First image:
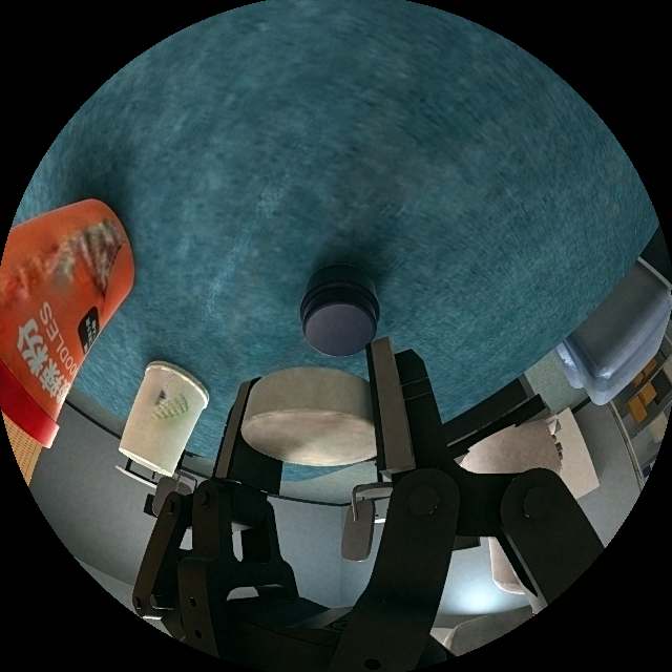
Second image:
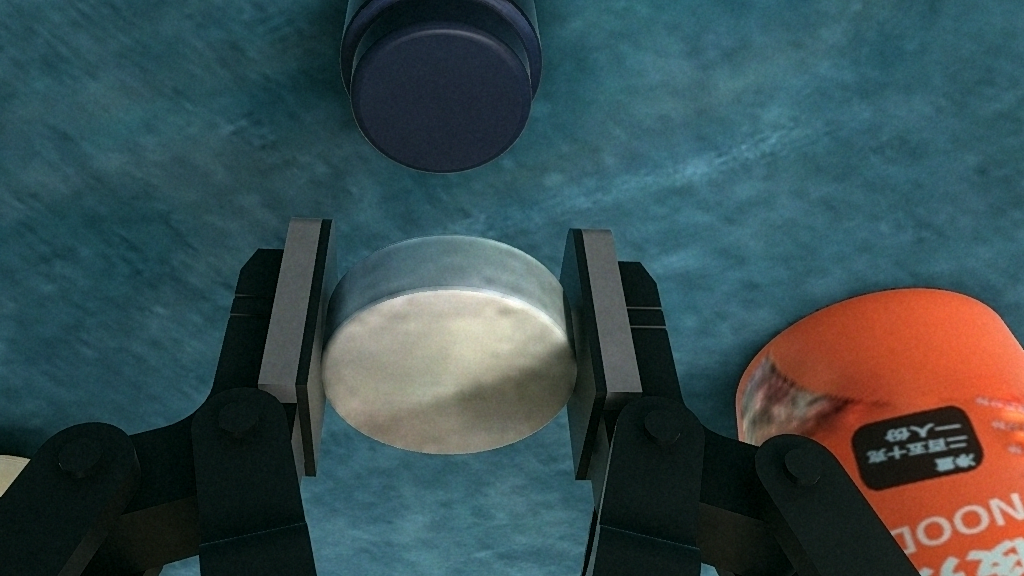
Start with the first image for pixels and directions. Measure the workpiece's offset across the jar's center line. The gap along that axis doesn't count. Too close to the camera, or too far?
Too close.

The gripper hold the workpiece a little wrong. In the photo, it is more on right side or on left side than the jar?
Left side
